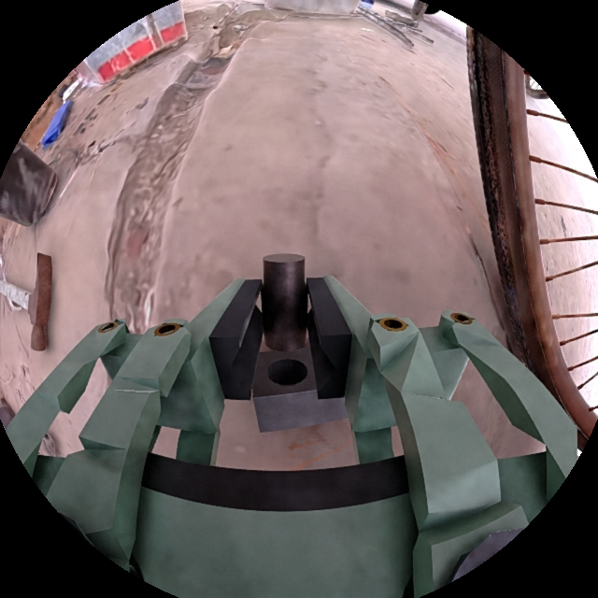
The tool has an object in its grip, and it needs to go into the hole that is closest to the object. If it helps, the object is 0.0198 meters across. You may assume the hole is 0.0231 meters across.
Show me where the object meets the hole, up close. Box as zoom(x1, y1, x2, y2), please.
zoom(180, 210, 420, 450)
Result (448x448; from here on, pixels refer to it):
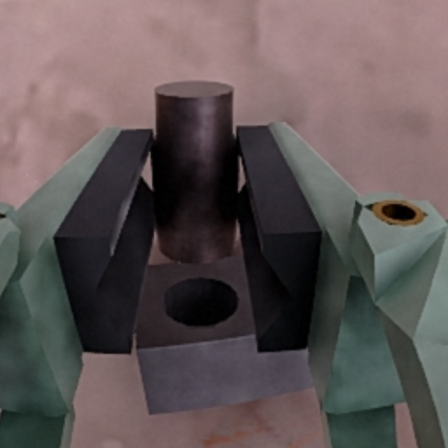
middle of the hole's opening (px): (200, 300)
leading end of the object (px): (196, 240)
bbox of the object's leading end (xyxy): [156, 220, 237, 264]
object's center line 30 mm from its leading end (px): (194, 124)
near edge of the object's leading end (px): (197, 264)
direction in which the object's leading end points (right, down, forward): [-0.01, 0.92, 0.38]
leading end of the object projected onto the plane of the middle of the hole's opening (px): (199, 321)
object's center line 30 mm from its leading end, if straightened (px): (193, 123)

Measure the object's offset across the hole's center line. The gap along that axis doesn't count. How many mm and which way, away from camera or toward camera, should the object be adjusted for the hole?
10 mm away from the camera.

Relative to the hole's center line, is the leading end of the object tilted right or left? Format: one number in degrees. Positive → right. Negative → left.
0
